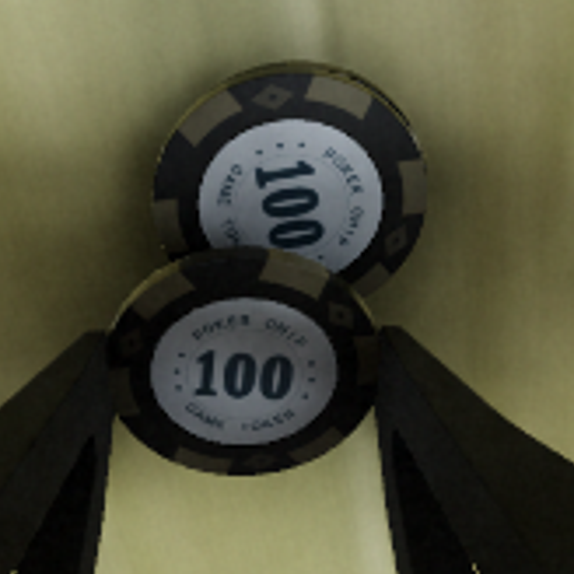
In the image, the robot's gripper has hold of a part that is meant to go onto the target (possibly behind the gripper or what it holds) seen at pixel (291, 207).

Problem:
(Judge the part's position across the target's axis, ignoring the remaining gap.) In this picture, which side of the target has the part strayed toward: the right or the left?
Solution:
It has strayed toward the left.

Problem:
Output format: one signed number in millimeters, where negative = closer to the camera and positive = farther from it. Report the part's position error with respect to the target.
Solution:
21

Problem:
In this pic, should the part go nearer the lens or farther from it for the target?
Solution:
Nearer

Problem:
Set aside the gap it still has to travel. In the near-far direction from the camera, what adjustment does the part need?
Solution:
Move it nearer the camera.
